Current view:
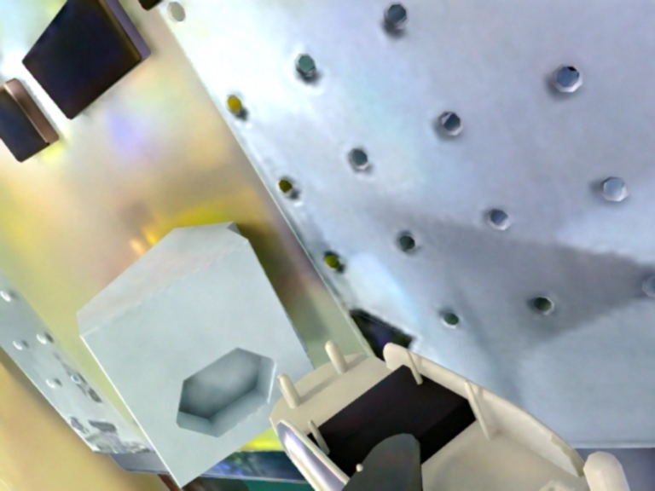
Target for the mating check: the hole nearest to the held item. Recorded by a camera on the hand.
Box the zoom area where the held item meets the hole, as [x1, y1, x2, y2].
[180, 121, 550, 491]
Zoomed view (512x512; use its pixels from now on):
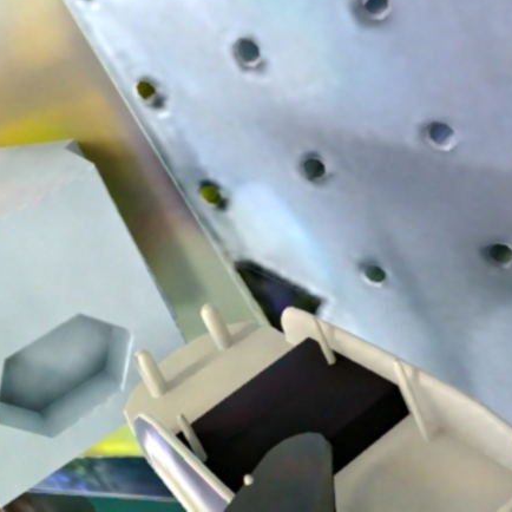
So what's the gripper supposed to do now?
Swing the held item's tail end 3° left, pivoting on its leading end. Move the held item 0.0152 m left and 0.0077 m down in the image. Then slide it straight in.
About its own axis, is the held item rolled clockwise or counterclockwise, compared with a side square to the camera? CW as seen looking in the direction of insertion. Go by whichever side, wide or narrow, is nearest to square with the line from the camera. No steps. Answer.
Clockwise
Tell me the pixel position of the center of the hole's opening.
(65, 375)
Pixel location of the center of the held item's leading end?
(175, 356)
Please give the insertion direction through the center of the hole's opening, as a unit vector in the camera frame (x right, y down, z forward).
[-0.40, -0.15, 0.91]
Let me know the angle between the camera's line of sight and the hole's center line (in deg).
26°
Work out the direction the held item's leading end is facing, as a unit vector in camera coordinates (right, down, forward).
[-0.44, -0.13, 0.89]
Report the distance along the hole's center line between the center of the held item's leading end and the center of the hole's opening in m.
0.0173 m
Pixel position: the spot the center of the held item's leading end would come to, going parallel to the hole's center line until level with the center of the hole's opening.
(142, 325)
